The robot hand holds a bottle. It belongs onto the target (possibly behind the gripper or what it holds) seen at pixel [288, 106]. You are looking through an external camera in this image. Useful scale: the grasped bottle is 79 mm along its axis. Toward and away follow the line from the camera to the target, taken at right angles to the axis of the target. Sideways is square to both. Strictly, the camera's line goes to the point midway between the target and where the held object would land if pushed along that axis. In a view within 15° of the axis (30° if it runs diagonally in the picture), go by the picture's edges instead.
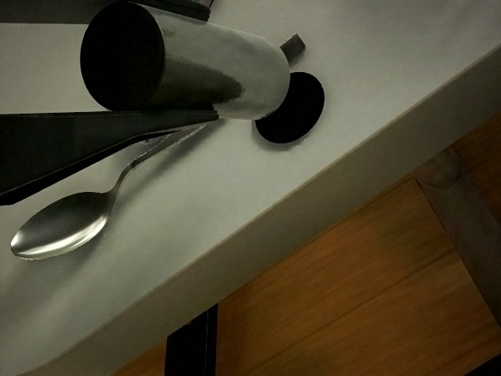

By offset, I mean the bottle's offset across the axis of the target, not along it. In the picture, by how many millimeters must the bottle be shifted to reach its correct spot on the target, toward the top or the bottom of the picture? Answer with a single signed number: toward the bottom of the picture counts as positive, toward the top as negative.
-1.2 mm
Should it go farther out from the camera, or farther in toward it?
Farther out from the camera, 1.6 mm.
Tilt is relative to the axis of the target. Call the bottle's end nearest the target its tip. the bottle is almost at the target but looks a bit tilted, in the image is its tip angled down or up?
its tip is angled up.
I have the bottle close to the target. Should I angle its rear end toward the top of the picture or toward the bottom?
Top
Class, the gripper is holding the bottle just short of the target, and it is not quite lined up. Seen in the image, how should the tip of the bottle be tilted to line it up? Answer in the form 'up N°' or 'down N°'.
down 15.6°
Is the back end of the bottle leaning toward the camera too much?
Yes
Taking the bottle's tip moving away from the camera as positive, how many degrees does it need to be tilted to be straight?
-20.3°
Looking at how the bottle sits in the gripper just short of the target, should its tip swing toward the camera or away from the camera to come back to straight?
Its tip should swing 20.3° toward the camera.
